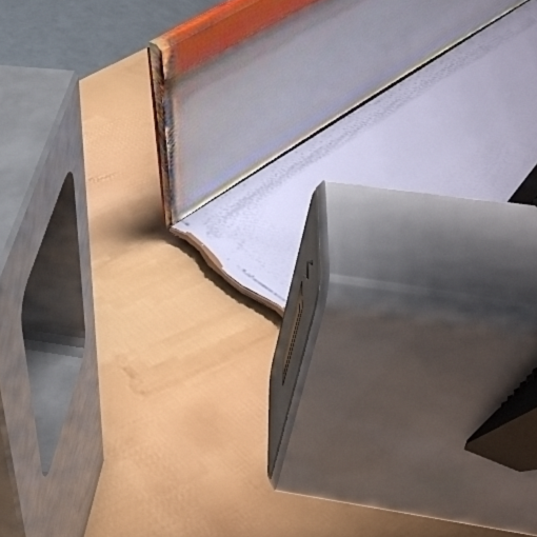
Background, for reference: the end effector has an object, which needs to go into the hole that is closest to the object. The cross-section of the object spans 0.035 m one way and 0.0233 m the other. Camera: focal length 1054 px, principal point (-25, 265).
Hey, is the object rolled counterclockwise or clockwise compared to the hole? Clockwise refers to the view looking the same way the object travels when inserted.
clockwise
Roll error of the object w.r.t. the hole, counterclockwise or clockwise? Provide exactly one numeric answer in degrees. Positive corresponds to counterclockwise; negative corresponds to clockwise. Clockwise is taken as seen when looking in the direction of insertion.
-8
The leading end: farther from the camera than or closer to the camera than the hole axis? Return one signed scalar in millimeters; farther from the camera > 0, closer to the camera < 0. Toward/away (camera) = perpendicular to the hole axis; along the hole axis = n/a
0
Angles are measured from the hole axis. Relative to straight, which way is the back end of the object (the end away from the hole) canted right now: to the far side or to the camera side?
Far side
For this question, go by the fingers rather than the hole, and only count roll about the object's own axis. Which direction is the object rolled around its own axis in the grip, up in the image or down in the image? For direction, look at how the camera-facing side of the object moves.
up
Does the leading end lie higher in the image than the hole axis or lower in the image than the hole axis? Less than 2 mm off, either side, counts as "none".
higher
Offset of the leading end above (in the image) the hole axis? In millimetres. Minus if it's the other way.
3
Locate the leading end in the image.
(289, 336)
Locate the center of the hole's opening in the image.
(57, 329)
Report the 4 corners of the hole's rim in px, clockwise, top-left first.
(72, 158), (86, 347), (44, 488), (18, 304)
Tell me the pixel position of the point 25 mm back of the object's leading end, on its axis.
(504, 368)
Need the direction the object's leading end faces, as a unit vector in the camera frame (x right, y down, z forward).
[-0.97, -0.14, 0.18]
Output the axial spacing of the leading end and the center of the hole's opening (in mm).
29 mm
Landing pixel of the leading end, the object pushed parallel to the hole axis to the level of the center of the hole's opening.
(60, 304)
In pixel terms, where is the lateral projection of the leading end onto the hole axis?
(286, 363)
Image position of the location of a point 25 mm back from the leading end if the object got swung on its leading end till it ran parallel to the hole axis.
(511, 368)
